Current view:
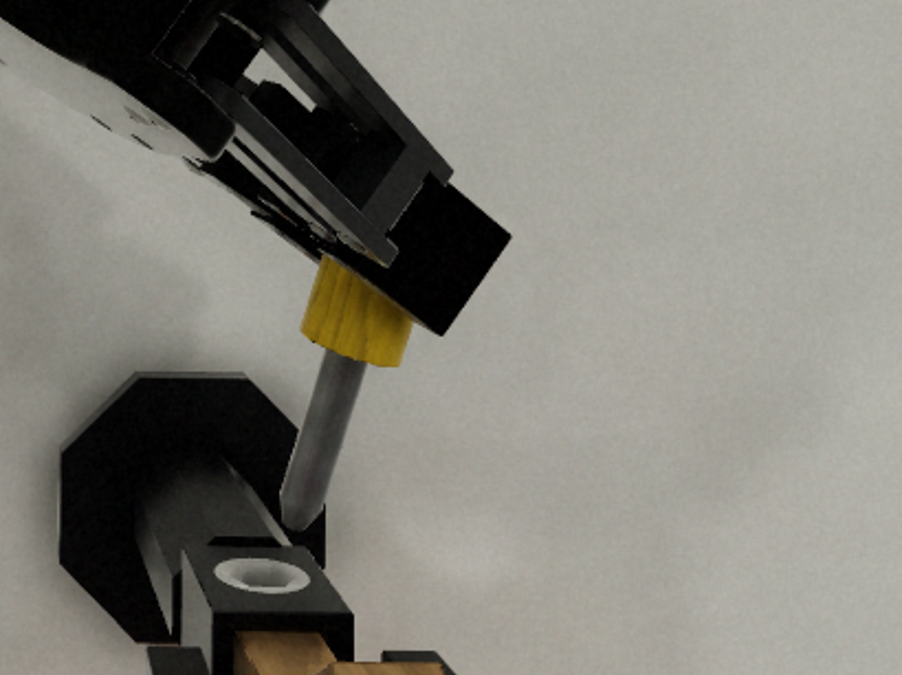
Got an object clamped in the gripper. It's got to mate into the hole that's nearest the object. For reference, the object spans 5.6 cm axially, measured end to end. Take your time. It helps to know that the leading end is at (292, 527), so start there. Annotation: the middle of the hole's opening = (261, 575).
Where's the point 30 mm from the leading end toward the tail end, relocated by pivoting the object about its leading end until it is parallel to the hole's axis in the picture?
(294, 327)

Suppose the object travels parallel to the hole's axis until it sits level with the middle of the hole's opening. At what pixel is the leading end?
(292, 578)

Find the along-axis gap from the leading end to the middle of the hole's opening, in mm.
8 mm

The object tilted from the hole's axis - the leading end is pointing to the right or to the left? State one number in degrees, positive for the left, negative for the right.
+16

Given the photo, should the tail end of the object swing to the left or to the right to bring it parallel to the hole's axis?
left

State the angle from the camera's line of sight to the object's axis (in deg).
74 deg

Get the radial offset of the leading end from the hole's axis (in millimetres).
4 mm
